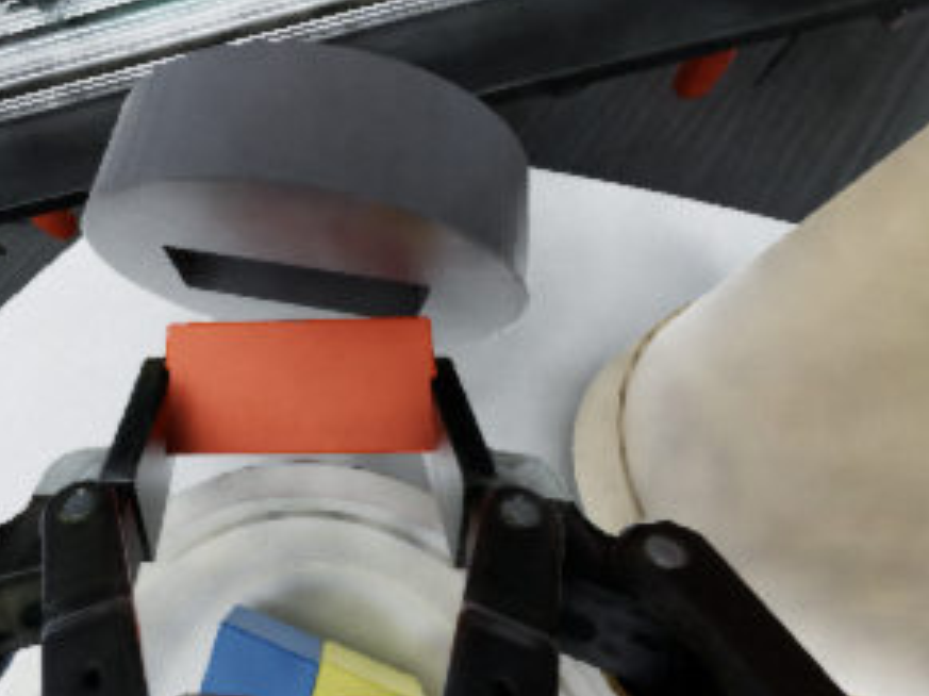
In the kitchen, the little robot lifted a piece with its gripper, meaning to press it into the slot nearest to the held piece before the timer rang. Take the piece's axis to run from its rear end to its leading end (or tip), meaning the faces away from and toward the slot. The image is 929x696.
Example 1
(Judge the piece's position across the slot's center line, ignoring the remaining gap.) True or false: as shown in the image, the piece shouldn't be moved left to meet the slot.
False
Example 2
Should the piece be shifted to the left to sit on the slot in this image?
Yes
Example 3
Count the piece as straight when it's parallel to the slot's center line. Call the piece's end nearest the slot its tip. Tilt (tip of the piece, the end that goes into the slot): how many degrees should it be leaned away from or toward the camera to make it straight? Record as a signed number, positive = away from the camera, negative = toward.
8.2°
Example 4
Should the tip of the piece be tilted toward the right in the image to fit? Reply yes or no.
yes
